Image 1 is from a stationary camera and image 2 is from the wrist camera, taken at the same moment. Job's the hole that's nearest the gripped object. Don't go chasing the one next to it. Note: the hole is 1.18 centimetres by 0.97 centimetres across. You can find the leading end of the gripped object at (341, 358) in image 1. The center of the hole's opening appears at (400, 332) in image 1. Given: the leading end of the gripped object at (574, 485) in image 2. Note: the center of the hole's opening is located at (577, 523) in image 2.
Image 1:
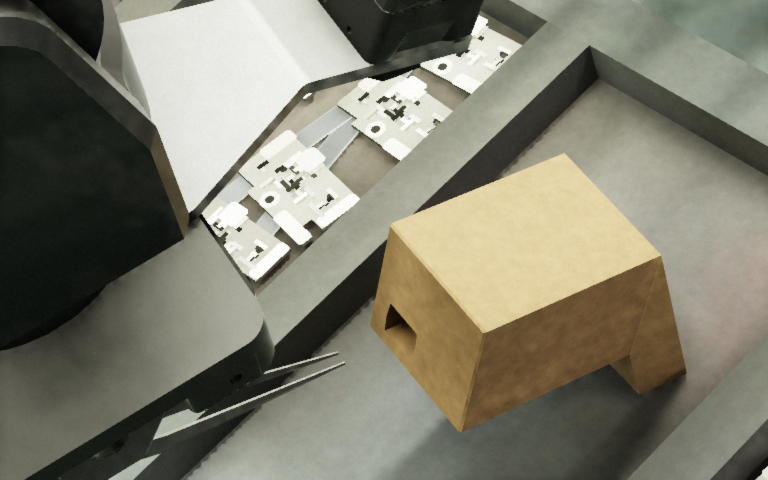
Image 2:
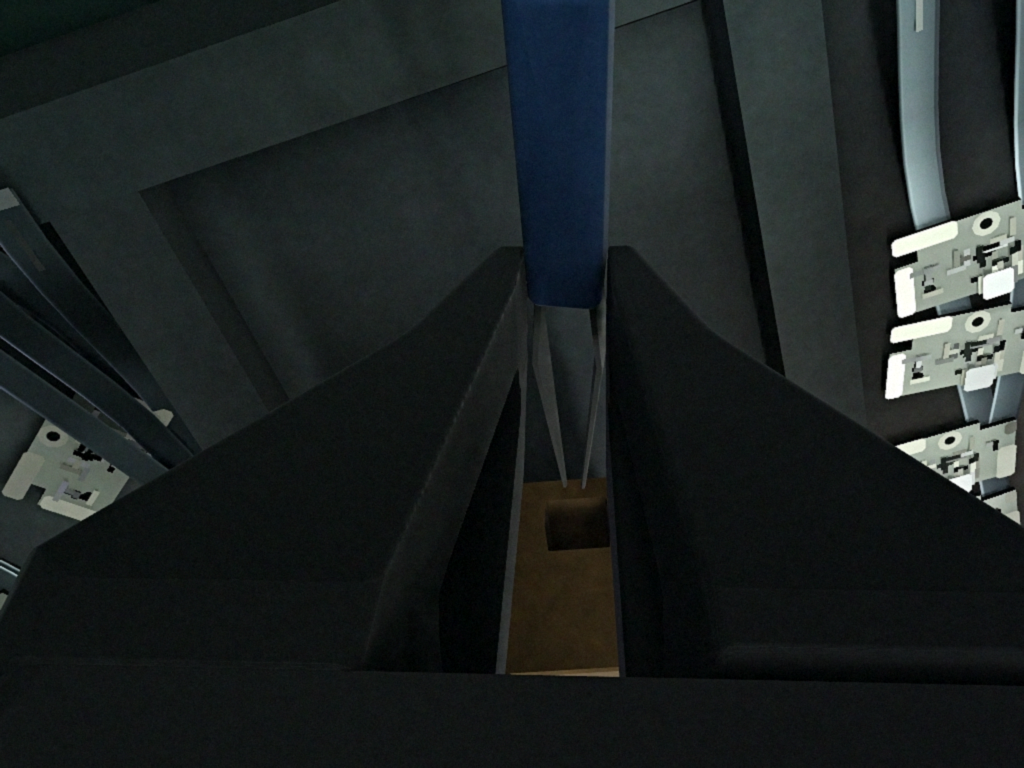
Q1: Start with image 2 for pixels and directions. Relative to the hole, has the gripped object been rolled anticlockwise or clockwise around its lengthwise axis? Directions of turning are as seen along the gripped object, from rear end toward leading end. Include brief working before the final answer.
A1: Across its leading end, its midline runs from (562, 484) to (585, 486)
Matched to the hole, that would run from (562, 486) to (585, 484)
So it's rolled about 9° clockwise
Answer: clockwise
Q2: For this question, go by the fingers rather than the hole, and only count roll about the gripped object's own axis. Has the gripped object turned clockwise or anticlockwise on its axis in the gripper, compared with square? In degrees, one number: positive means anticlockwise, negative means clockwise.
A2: -5
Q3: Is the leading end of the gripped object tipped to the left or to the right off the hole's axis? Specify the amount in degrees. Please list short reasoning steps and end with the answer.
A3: Leading end at (574, 485)
50 mm back along its center line: (570, 339)
If it were straight, that would be at (560, 326)
The difference has a component of 9.3 px to the right
At about 7.94 px/mm, that's 9.3 / 7.94 = 1.2 mm
Its rear end leans asin(1.2 / 50) = 1° that way, so its leading end points to the left
Answer: 1 degree left
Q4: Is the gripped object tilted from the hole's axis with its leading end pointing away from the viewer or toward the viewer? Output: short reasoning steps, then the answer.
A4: If it were straight, the gripped object would be seen about 24° from end-on
It's seen about 21° from end-on
Its rear end leans 24 - 21 = 3° toward the viewer, so its leading end points away from the viewer
Answer: away
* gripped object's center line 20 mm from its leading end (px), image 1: (268, 385)
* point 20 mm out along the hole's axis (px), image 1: (330, 362)
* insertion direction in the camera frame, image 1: [0.82, -0.33, 0.47]
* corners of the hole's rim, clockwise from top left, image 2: (543, 500), (607, 496), (612, 546), (546, 551)
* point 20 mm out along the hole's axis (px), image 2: (573, 477)
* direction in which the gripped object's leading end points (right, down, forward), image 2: [0.06, 0.45, 0.89]
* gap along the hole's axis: 17.0 mm
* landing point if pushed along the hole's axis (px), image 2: (577, 523)
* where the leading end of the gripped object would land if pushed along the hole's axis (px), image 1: (400, 332)
